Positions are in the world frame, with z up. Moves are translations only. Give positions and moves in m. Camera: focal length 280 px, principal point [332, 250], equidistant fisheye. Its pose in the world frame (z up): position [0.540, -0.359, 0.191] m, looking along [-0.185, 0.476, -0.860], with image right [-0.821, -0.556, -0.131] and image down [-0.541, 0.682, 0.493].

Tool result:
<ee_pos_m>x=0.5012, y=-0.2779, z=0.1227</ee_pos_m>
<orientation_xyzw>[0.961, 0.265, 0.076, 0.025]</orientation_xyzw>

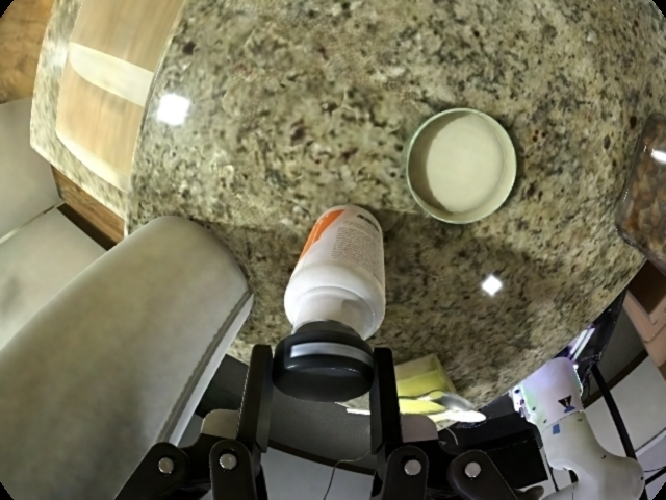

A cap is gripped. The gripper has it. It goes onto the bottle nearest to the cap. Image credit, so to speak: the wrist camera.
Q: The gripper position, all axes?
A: x=0.5012, y=-0.2779, z=0.1227
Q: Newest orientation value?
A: [0.961, 0.265, 0.076, 0.025]
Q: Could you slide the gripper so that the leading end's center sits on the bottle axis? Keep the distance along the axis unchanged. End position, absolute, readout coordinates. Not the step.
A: x=0.5008, y=-0.2778, z=0.1227
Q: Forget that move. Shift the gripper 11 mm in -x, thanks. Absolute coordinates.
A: x=0.4902, y=-0.2779, z=0.1227
